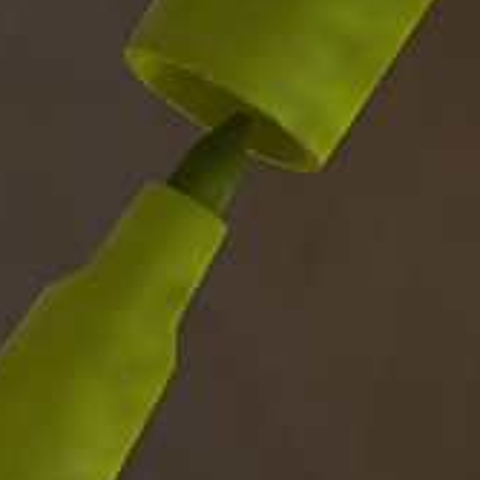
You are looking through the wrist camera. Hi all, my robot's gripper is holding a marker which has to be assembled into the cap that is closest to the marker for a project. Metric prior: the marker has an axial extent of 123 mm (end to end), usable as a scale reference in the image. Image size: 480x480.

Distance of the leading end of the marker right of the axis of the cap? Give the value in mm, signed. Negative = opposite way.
1.3

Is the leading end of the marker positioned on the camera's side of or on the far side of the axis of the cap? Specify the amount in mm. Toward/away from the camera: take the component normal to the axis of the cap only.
3.5 mm to the camera's side

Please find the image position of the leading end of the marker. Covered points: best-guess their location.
(245, 115)

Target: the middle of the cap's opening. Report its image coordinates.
(220, 111)

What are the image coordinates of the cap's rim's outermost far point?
(211, 128)

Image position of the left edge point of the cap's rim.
(134, 59)

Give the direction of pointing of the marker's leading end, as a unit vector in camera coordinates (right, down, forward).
[0.54, -0.84, 0.02]

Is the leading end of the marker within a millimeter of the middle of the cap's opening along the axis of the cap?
Yes

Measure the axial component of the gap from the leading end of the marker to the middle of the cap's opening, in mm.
0.2

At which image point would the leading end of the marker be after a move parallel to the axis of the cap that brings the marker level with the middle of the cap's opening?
(246, 112)

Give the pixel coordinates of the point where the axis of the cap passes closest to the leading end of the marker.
(219, 114)

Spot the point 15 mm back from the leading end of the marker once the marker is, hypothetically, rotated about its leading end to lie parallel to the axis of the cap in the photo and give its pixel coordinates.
(101, 343)
